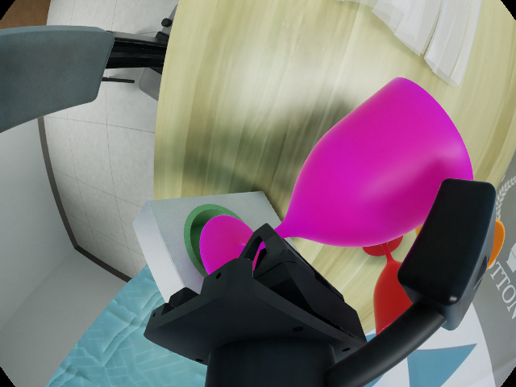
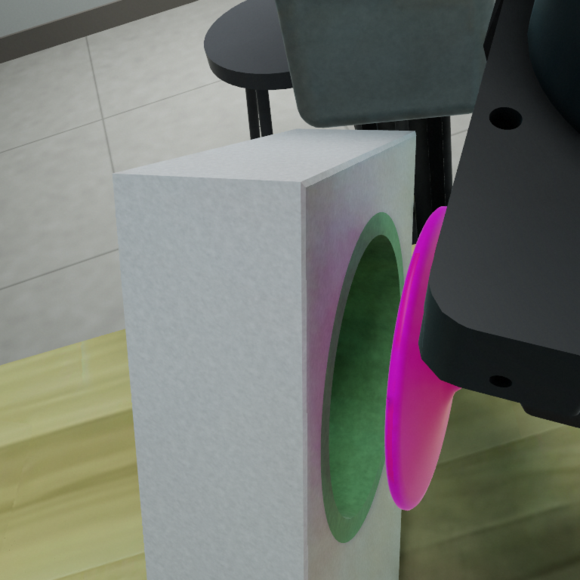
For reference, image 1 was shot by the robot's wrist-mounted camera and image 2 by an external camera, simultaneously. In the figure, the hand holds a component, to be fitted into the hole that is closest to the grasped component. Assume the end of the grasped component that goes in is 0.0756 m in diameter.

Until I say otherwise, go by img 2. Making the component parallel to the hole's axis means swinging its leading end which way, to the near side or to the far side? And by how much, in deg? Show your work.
If it were straight, the component would be seen about 82° from end-on
It's seen about 79° from end-on
Its tail end leans 82 - 79 = 3° to the near side, so its leading end points to the far side
So: near side, 3°
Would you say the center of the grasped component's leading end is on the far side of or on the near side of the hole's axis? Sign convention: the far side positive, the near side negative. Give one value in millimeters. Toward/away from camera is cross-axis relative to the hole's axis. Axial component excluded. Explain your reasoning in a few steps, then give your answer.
Img 2: leading end at (425, 356), hole at (370, 374)
Img 1: leading end at (236, 255), hole at (226, 245)
Let g be the gap along the axis, d the offset away from img 2's camera, and s the offset downward in img 2
s ≈ -6.8 mm
In img 2 it looks 13.1 mm out along the axis: 0.98 g + 0.22 d = 13.1
In img 1 it looks 12.3 mm across the axis (down is positive): -0.83 d + 0.55 s = 12.3
Solving: g = 17.7 mm, d = -19.3 mm
So: -19.3
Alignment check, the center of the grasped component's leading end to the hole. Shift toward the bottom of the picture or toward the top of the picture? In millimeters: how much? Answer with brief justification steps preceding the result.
Leading end at (425, 356), hole at (370, 374)
Gap along the axis ≈ 17.7 mm
Pushed straight in, it lands at (357, 347)
Its miss has a component of 25.0 px toward the top of the picture
Scale that way ≈ 3.67 px/mm
Offset = 25.0 / 3.67 = 6.8 mm
So: down, 6.8 mm
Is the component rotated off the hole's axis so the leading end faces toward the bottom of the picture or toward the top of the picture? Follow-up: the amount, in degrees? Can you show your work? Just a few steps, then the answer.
Leading end at (425, 356)
10 mm back along its center line: (465, 362)
If it were straight, that would be at (465, 361)
The difference has a component of 1.0 px toward the bottom of the picture
At about 4.05 px/mm, that's 1.0 / 4.05 = 0.2 mm
Its tail end leans asin(0.2 / 10) = 1° that way, so its leading end points toward the top of the picture
So: up, 1°
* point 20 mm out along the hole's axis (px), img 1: (240, 235)
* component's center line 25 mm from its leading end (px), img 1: (258, 244)
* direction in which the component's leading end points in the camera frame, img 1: [-0.71, 0.51, 0.48]
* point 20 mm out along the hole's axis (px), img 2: (441, 384)
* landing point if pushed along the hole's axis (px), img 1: (224, 263)
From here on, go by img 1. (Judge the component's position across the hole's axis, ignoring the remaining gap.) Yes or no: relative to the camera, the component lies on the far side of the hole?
No
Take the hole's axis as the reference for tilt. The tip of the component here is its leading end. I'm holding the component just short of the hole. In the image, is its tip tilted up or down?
Up
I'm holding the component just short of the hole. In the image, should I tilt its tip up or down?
Down
